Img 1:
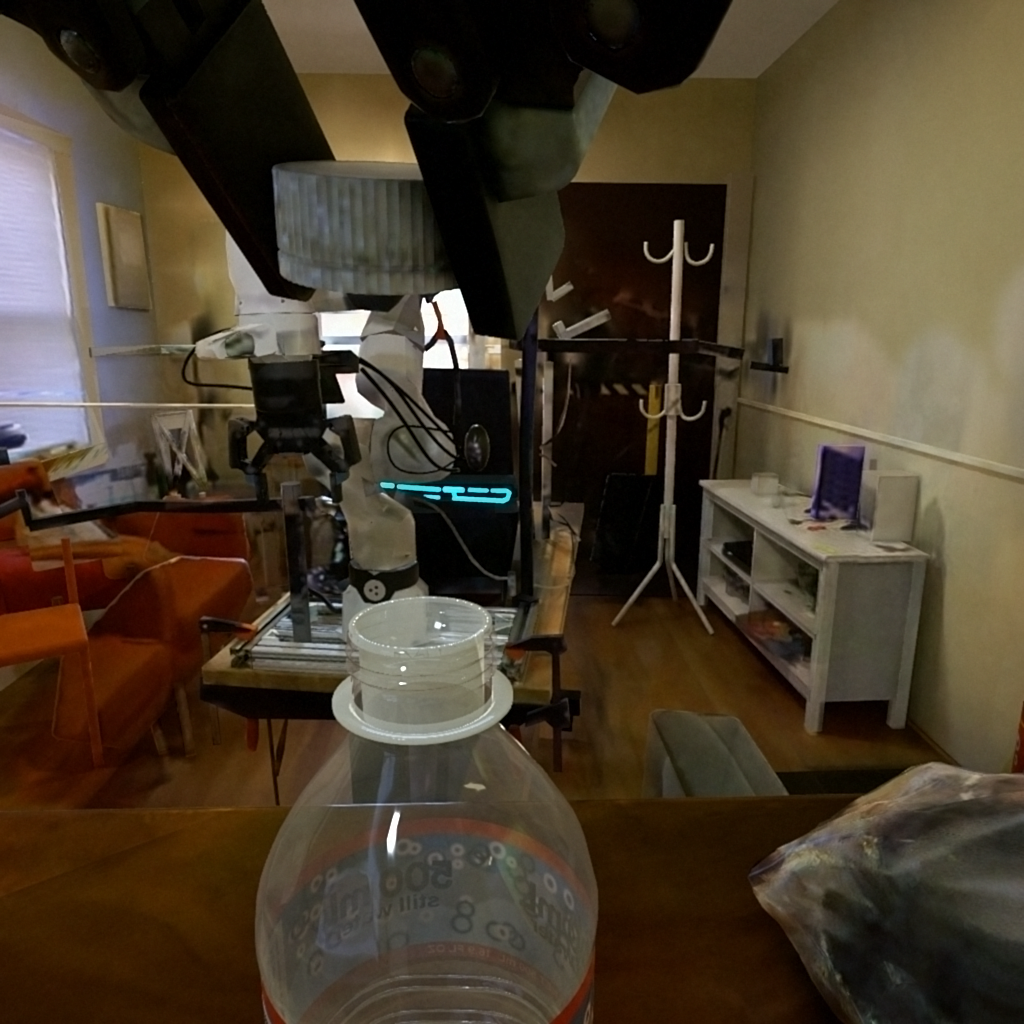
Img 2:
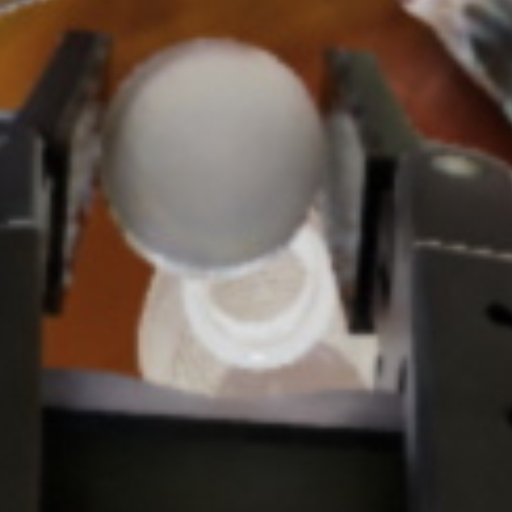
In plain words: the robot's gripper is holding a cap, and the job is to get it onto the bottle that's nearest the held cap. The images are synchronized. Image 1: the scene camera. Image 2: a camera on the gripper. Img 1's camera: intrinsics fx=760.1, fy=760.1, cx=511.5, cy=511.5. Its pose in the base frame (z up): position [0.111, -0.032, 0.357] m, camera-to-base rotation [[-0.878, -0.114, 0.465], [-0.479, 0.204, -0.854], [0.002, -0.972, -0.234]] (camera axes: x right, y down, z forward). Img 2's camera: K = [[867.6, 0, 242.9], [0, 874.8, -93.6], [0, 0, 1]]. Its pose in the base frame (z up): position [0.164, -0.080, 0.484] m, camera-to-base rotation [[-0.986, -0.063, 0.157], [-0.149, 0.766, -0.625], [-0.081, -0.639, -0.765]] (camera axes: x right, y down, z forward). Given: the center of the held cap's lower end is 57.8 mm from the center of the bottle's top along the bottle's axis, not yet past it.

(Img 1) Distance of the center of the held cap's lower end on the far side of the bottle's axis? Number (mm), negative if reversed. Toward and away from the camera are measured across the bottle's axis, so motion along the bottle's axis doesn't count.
-4
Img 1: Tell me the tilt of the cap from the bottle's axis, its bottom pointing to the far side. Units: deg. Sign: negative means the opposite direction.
15
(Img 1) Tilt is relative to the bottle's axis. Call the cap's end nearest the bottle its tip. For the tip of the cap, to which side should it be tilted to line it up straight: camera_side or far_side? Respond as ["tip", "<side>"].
["tip", "camera_side"]
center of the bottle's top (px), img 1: (421, 620)
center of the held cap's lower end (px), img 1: (383, 273)
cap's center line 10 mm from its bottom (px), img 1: (381, 202)
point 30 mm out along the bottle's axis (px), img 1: (416, 450)
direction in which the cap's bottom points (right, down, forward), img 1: [-0.05, 0.88, 0.48]
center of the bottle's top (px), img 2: (253, 262)
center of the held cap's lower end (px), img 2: (210, 167)
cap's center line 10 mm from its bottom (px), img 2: (212, 154)
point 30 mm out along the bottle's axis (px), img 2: (240, 205)
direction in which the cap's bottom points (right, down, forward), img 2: [-0.05, 0.45, 0.89]
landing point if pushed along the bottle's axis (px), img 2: (243, 290)
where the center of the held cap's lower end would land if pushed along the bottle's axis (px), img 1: (396, 629)
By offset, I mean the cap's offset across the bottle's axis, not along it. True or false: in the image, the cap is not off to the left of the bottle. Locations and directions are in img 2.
False
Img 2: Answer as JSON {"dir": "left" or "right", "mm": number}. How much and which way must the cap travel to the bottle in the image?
{"dir": "right", "mm": 3}
